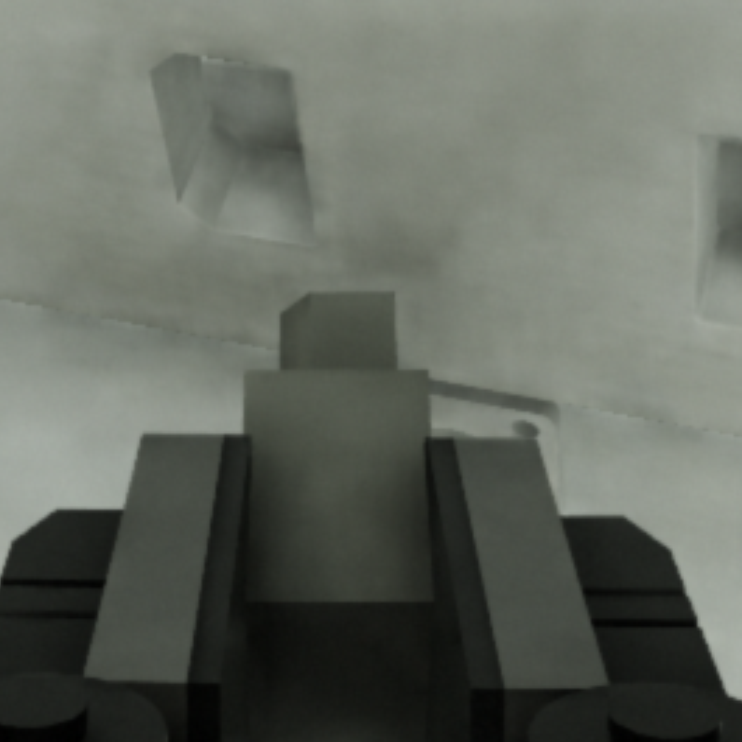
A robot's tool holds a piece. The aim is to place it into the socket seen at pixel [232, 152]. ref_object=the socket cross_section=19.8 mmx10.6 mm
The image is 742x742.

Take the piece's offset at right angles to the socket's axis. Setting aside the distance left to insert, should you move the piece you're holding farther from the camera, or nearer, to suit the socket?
Nearer
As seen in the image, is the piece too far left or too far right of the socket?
Too far right
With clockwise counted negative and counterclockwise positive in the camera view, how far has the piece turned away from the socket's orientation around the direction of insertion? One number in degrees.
-3°
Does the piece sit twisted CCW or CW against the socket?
It sits twisted 3° CW.
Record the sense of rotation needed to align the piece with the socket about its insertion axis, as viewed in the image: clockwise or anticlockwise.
anticlockwise
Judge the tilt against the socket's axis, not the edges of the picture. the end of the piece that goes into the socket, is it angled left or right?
left
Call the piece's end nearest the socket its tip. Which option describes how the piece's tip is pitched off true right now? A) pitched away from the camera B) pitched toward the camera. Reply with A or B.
A
